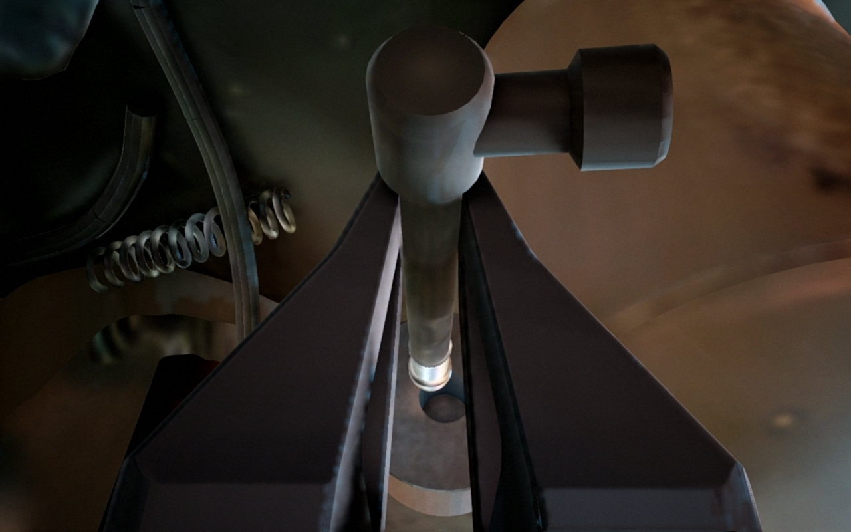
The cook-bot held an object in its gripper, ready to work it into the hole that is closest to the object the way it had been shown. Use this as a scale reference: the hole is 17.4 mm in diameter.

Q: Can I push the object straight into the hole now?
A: Not yet. Swing the object's tail end 6° away from the viewer, pivoting on its leading end. Move the object 5.0 mm to the right and 5.7 mm toward the viewer. Then slide it straight in.
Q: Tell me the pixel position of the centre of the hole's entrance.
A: (445, 396)
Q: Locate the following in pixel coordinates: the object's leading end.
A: (430, 371)
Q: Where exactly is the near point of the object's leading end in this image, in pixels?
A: (429, 392)
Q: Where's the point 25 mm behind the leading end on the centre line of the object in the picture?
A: (430, 351)
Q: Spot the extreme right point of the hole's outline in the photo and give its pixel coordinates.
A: (472, 396)
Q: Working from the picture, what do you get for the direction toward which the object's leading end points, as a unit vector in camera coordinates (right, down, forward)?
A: [0.01, 0.37, 0.93]
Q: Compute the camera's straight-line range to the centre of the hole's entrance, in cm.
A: 23.9 cm
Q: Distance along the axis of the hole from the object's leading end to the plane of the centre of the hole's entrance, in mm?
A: 7.7 mm
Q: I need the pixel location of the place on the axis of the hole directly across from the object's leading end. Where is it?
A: (445, 389)
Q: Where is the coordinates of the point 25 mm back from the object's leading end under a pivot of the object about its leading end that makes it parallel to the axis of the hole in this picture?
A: (429, 342)
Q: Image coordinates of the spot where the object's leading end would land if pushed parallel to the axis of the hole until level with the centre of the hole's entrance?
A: (430, 379)
